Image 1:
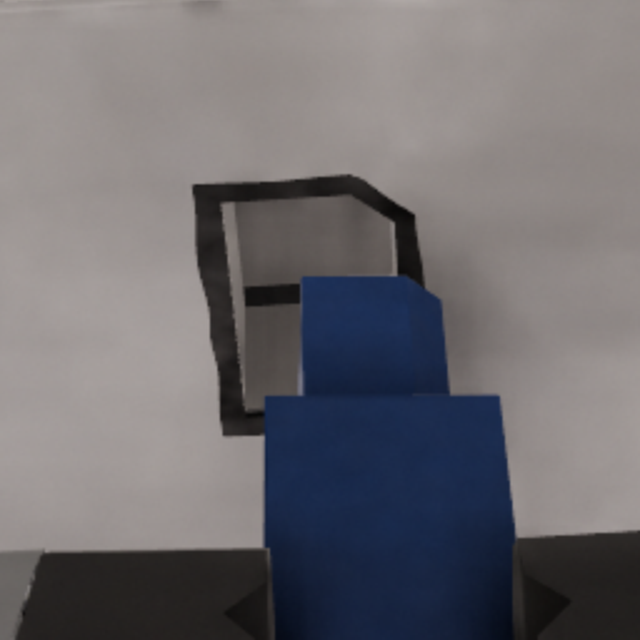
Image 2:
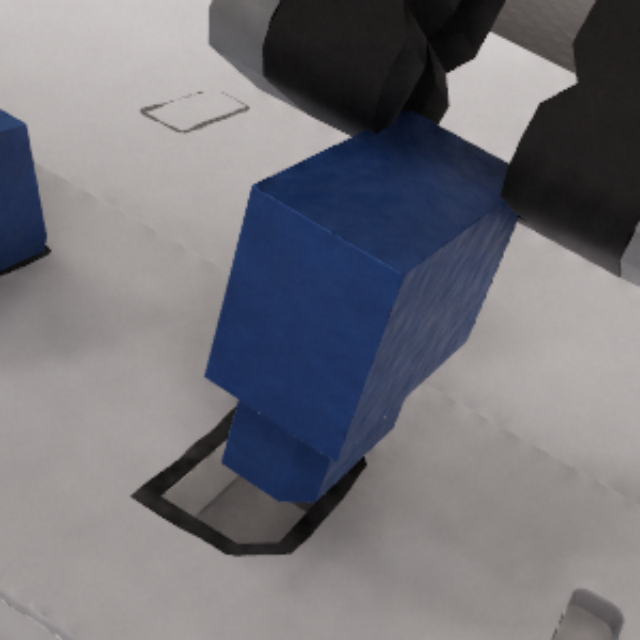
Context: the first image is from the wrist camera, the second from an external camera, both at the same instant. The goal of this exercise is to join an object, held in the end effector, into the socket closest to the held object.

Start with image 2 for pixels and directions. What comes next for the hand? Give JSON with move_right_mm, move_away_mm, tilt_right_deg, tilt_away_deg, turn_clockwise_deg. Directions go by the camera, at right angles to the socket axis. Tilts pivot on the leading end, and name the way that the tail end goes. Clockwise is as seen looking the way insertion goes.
{"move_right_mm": -2.8, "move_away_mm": 0.2, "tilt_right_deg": 2, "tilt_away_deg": 4, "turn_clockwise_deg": -4}
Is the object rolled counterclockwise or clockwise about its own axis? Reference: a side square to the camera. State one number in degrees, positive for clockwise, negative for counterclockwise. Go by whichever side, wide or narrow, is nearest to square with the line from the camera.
21.1
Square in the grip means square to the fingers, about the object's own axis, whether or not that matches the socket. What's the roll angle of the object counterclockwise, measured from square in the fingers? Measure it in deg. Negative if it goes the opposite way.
-3.2
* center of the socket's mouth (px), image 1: (316, 309)
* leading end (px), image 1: (367, 367)
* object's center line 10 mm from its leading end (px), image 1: (375, 536)
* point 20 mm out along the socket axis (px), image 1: (329, 632)
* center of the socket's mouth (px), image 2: (270, 469)
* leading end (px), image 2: (318, 438)
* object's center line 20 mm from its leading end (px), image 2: (387, 237)
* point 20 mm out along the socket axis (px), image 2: (343, 273)
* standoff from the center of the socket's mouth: 4.9 mm
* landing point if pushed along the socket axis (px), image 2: (301, 482)
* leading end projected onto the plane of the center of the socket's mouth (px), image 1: (362, 299)
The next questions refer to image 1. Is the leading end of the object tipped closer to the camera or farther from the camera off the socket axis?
closer
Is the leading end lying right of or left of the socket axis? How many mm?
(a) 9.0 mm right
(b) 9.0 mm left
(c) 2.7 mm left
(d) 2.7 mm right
d
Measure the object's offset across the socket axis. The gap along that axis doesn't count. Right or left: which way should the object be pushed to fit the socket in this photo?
It should be pushed to the left.
